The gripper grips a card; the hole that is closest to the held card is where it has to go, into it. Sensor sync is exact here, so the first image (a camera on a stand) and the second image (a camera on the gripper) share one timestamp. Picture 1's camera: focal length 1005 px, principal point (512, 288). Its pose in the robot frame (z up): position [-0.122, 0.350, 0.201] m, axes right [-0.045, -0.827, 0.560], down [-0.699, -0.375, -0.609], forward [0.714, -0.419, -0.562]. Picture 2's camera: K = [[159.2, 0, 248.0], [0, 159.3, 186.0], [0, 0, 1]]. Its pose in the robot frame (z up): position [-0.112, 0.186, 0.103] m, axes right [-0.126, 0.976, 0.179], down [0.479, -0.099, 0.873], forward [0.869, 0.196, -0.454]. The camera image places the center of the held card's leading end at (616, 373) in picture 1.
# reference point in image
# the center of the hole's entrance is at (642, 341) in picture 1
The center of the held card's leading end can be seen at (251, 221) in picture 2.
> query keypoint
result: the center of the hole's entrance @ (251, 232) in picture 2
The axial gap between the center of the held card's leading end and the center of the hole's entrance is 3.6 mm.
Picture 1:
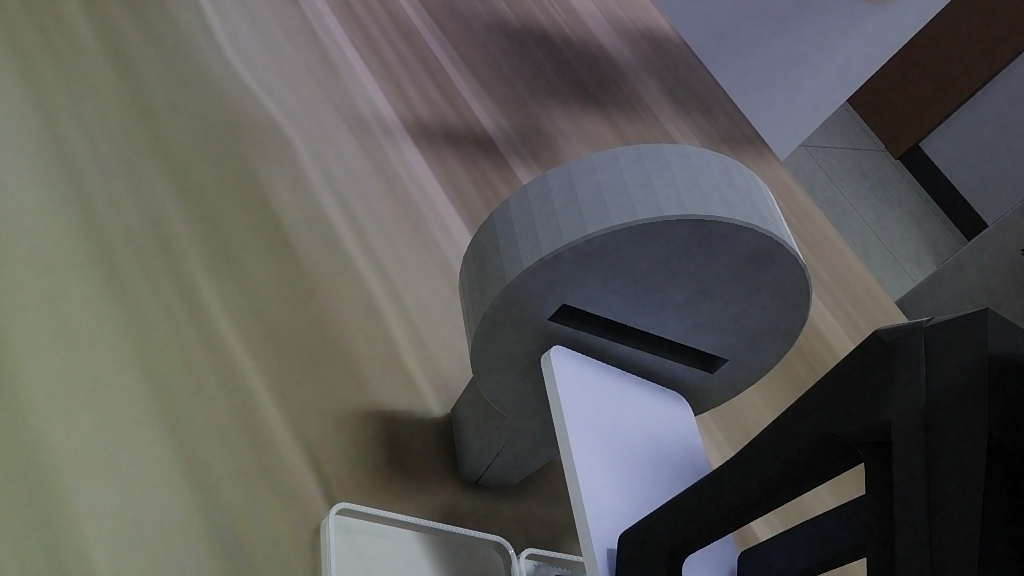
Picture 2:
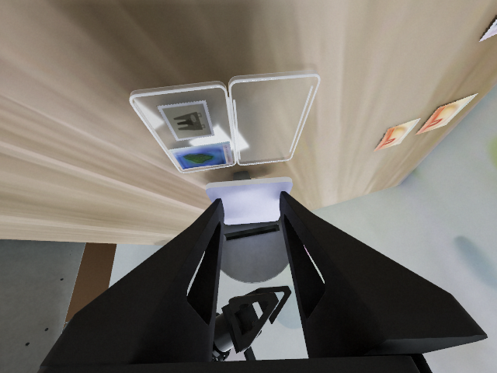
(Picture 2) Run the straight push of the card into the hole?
No. Twist the card 6.3° anticlockwise, as seen from its back end. Shift the card 9.9 mm toward the bottom of the picture. Then slide it straight in.

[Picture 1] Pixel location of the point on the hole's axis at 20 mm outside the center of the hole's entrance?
(663, 407)

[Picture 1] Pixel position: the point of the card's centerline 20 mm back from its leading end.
(635, 443)

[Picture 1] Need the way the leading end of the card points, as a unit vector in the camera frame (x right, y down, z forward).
[-0.16, -0.77, 0.62]

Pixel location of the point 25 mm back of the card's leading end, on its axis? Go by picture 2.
(250, 212)

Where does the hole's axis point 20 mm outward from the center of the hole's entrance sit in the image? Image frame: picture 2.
(252, 227)

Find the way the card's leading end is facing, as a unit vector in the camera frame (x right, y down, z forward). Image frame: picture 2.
[0.04, 0.48, 0.87]

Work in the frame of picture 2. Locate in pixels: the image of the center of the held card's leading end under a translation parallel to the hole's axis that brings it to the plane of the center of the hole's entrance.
(251, 222)

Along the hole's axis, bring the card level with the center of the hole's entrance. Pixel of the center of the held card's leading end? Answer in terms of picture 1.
(613, 362)

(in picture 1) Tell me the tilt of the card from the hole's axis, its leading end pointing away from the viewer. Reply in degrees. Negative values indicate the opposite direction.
-2.2

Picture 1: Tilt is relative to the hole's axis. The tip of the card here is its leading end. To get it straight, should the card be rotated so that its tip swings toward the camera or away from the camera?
Away from the camera
